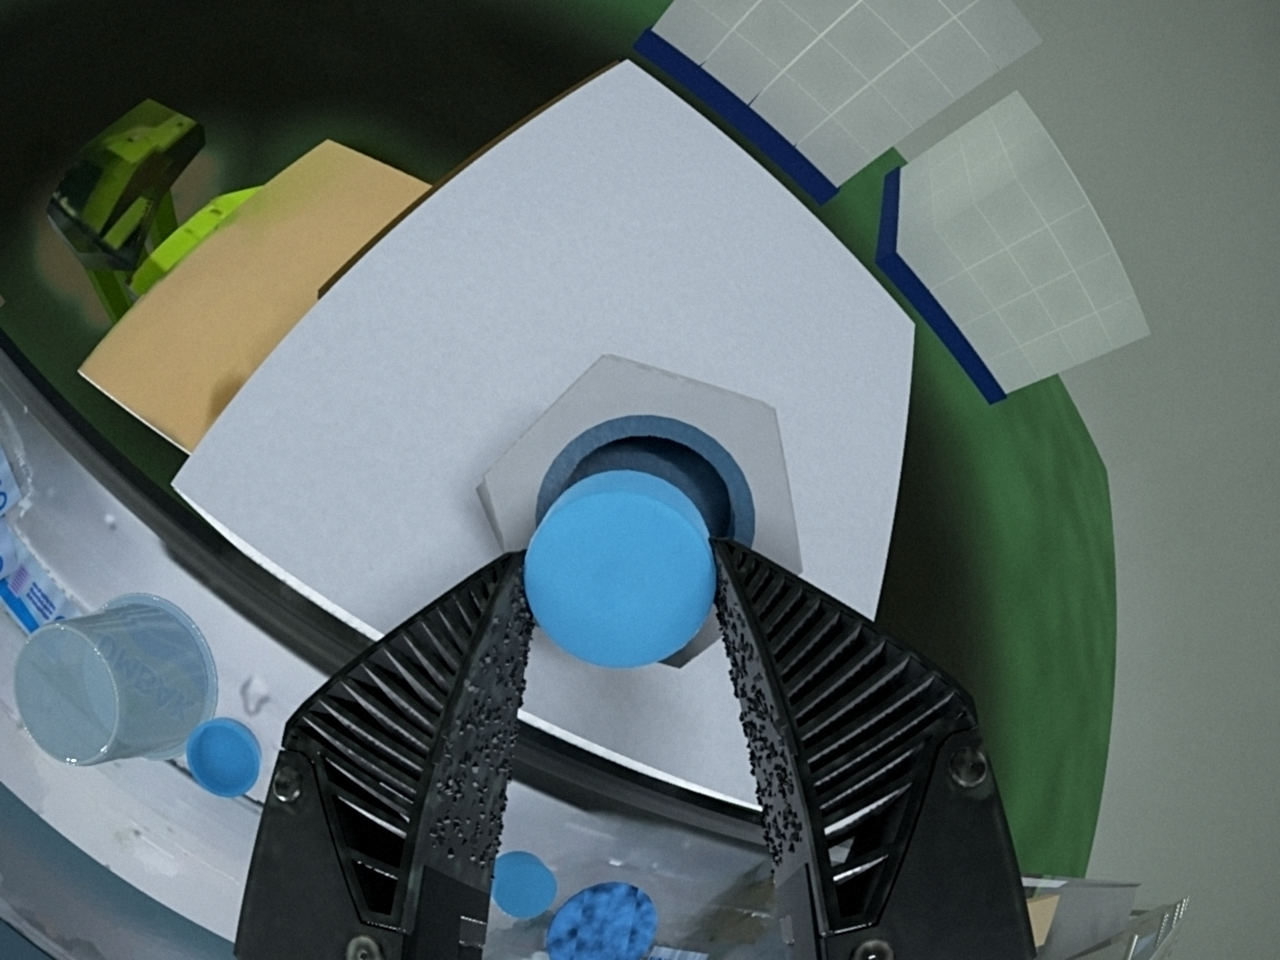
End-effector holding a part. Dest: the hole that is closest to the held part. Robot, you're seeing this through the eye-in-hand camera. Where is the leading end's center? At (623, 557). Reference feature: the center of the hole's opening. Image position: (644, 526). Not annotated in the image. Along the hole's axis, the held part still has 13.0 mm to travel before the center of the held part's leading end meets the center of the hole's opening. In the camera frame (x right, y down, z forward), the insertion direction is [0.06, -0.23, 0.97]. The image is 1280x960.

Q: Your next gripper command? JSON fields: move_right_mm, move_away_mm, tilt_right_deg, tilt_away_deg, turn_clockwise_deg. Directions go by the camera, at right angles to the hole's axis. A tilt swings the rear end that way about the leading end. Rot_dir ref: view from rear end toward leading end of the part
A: {"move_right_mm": 2.8, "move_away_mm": -2.7, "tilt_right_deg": -1, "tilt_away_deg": 4, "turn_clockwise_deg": 0}
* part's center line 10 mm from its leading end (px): (620, 574)
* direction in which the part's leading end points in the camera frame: [0.03, -0.16, 0.99]
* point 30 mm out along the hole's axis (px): (634, 583)
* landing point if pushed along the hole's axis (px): (628, 535)
